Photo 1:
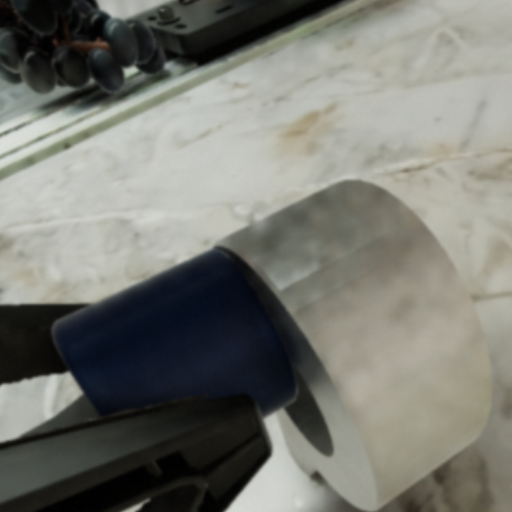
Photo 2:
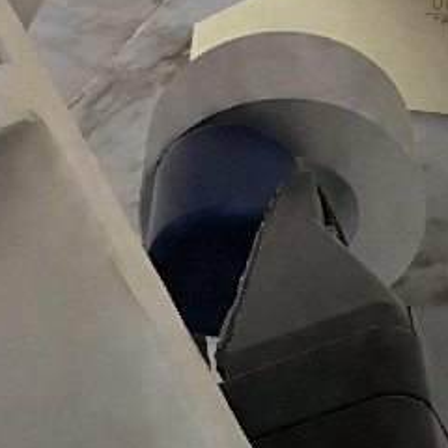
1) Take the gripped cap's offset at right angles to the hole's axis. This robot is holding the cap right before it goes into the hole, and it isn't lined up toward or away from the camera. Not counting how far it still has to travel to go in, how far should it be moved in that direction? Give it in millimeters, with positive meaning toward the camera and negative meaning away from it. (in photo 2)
-8 mm
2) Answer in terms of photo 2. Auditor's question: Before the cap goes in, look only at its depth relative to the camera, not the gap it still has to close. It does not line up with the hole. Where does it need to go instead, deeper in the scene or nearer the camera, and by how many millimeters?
Deeper in the scene, 8 mm
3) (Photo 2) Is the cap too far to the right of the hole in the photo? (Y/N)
N
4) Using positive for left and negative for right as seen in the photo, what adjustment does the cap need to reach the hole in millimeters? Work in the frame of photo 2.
-10 mm
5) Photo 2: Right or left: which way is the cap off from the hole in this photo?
It's off to the left.
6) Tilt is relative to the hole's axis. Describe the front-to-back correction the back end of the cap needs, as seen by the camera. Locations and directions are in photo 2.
Leaning away from the camera
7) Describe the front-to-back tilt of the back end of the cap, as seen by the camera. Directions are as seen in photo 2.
Leaning toward the camera
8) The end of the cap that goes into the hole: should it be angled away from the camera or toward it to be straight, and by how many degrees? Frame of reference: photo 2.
Toward the camera, 1.5°
